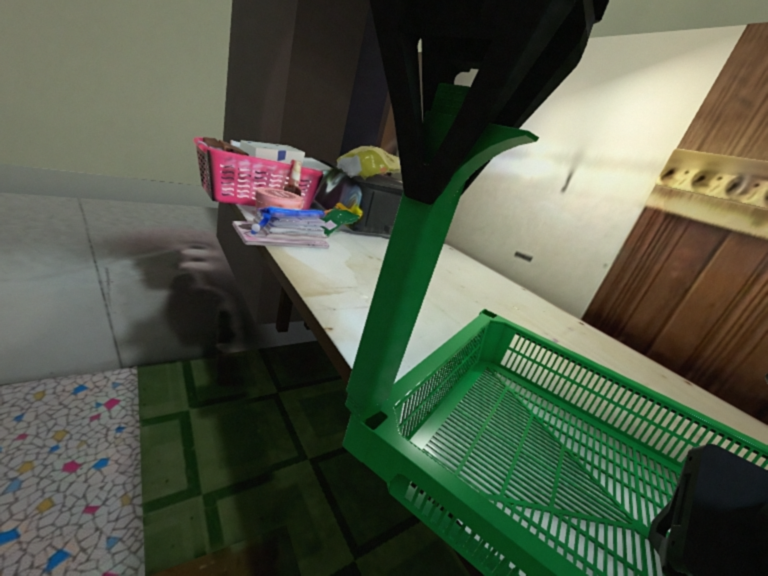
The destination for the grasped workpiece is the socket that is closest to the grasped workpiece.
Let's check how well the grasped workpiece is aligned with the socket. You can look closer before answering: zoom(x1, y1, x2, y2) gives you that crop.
zoom(320, 320, 470, 470)
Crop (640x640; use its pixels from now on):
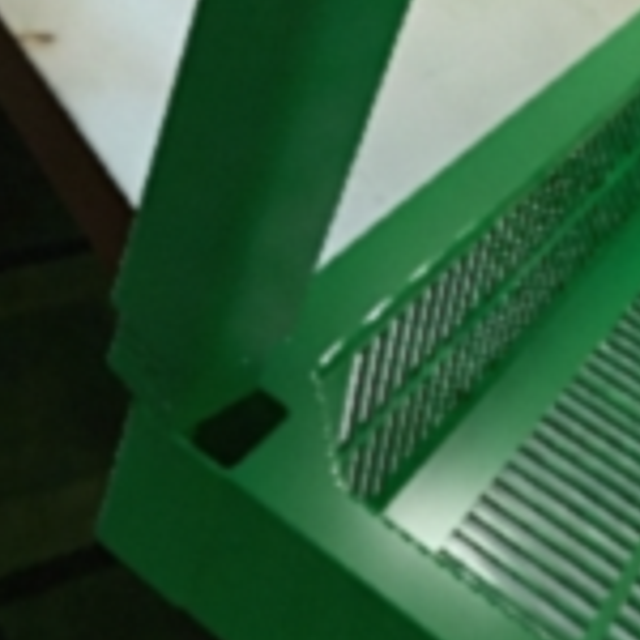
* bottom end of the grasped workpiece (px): [179, 376]
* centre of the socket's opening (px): [217, 408]
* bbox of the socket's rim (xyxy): [139, 349, 292, 473]
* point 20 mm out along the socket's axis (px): [252, 300]
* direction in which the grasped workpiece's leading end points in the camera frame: [-0.26, 0.88, 0.38]
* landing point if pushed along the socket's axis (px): [171, 401]
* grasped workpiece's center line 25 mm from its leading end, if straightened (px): [222, 237]
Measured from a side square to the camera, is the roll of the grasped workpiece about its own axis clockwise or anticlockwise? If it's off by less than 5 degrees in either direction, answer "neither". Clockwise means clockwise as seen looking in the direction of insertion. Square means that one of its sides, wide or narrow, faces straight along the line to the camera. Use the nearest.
clockwise
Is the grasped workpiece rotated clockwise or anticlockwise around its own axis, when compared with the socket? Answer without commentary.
clockwise
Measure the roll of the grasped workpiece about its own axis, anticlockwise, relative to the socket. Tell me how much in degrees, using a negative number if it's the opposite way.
-9.8
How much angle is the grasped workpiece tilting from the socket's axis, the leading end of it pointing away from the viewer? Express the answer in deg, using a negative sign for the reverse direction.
0.0
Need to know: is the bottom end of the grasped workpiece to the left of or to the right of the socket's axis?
left
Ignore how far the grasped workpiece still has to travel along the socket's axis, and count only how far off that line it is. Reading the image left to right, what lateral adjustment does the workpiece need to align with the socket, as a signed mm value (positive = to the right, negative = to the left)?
+6 mm
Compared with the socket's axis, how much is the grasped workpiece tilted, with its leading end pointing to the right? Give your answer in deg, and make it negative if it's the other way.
-0.4
